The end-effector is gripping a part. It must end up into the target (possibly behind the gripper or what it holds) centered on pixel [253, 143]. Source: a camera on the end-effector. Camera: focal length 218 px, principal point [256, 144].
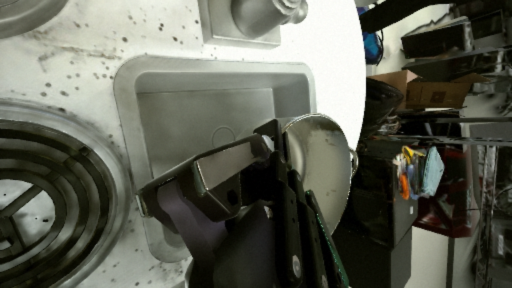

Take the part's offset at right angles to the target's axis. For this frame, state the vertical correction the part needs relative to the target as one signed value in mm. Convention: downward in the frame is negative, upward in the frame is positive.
+31.1 mm
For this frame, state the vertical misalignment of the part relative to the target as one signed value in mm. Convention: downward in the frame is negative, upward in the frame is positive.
-31.1 mm
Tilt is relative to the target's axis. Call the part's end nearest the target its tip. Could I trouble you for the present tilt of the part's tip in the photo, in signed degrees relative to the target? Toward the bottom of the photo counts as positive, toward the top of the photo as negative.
-3°
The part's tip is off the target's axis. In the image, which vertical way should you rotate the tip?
Down
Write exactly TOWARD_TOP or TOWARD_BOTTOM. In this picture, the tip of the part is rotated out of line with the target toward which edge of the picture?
TOWARD_TOP
